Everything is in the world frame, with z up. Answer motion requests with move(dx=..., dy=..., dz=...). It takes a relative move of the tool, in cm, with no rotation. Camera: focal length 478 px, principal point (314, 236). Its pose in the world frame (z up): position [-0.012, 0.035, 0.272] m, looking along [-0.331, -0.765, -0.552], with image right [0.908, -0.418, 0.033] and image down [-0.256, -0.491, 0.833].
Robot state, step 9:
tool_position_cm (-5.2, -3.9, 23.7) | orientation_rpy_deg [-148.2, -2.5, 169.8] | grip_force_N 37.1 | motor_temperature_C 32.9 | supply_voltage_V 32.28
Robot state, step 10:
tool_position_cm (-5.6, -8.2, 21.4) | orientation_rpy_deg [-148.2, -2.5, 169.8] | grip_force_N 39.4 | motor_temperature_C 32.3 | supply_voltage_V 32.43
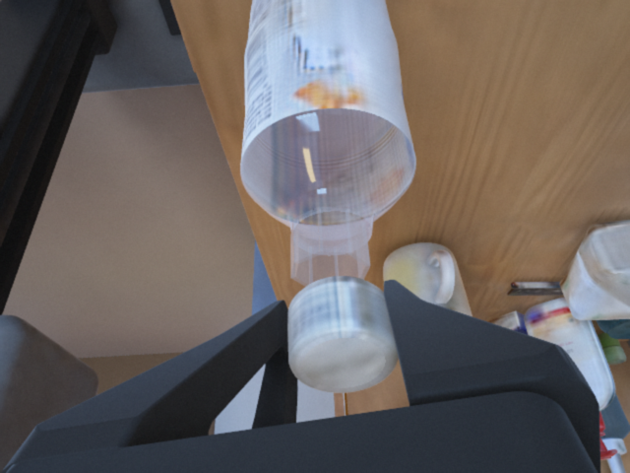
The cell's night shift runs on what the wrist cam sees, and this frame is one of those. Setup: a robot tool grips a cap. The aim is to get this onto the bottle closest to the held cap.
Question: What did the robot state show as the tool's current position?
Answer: (-5.6, -8.2, 21.4)
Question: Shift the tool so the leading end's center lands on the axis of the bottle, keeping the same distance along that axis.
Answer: move(dx=-0.1, dy=0.3, dz=0.0)
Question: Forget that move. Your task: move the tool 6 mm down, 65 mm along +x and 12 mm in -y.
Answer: move(dx=6.5, dy=-1.2, dz=-0.6)
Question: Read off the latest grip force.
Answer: 39.4 N
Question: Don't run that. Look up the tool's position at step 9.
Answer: (-5.2, -3.9, 23.7)
